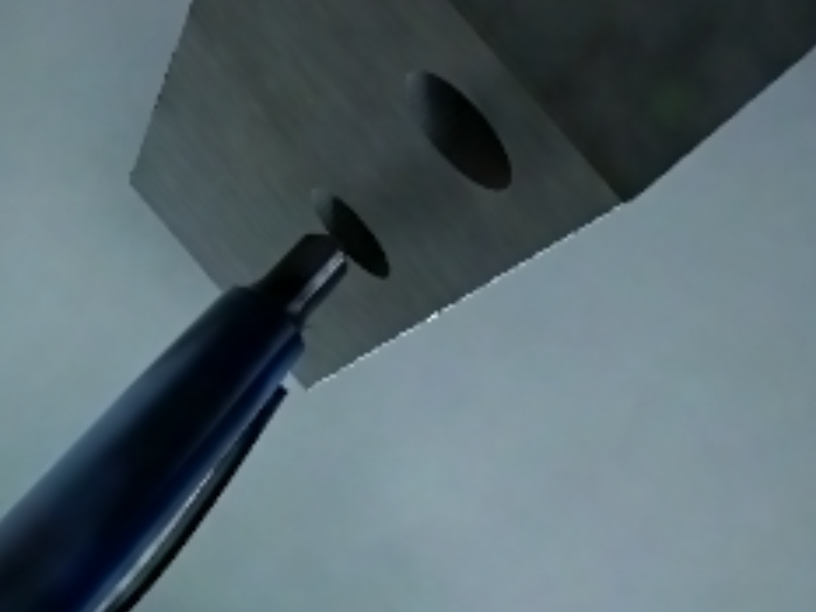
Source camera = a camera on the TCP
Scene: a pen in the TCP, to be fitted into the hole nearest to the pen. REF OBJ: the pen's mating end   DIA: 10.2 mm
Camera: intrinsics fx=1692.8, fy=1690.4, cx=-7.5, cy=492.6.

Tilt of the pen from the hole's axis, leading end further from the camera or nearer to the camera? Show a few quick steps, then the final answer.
If it were straight, the pen would be seen about 74° from end-on
It's seen about 66° from end-on
Its tail end leans 74 - 66 = 8° nearer to the camera, so its leading end points further from the camera
Answer: Further
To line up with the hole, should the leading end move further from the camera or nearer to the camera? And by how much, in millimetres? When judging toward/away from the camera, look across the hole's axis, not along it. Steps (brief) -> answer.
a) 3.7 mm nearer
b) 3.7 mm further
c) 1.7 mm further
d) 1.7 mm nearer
Leading end at (334, 244), hole at (350, 233)
Gap along the axis ≈ 3.0 mm
Pushed straight in, it lands at (357, 225)
Its miss has a component of 10.9 px nearer to the camera
Scale that way ≈ 2.91 px/mm
Offset = 10.9 / 2.91 = 3.7 mm
Answer: b
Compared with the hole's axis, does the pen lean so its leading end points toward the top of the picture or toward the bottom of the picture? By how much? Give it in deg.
Up, 8°
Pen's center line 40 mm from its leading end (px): (75, 533)
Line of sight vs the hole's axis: 73°
